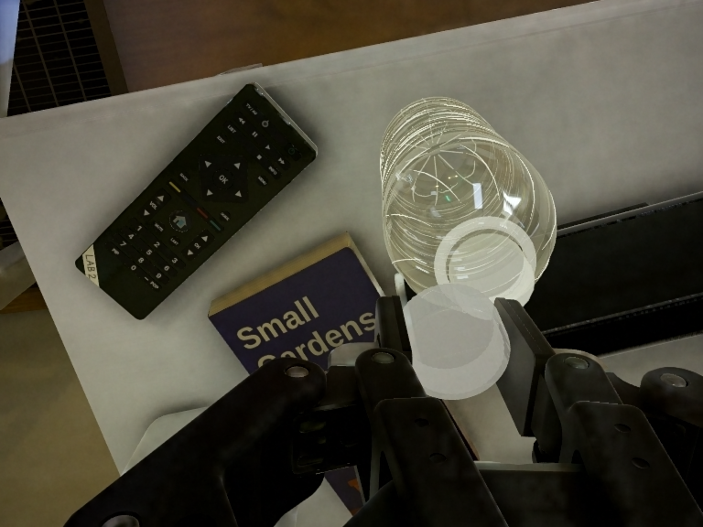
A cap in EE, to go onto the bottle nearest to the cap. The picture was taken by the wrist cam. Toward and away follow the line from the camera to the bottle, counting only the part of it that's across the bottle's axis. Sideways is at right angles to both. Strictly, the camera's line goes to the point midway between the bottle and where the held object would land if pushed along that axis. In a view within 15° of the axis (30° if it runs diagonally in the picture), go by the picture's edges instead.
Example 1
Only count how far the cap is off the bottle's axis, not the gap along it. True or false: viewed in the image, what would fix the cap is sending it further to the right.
True
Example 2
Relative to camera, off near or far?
Far
